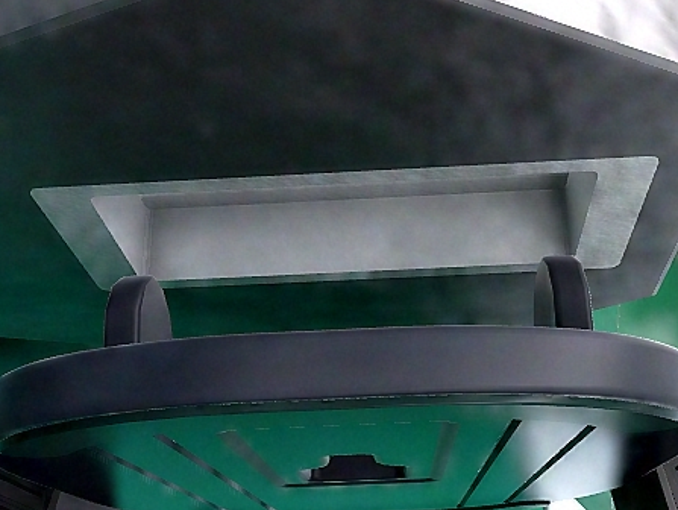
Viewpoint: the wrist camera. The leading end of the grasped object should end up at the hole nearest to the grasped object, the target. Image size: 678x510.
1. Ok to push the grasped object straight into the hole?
Not yet. Tilt the grasped object's tail end 8° toward the camera, pivoting on its leading end. Move the grasped object 2.7 mm away from the camera. Then guide it straight in.
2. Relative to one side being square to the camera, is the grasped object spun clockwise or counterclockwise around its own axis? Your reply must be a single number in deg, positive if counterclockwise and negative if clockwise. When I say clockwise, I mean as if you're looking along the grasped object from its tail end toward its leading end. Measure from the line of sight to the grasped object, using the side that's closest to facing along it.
+2
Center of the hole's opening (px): (348, 231)
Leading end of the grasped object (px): (347, 268)
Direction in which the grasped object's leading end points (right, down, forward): [-0.04, -0.96, 0.27]
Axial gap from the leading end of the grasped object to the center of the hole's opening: 7.3 mm
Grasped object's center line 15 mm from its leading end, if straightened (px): (348, 367)
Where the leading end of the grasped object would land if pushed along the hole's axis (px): (346, 222)
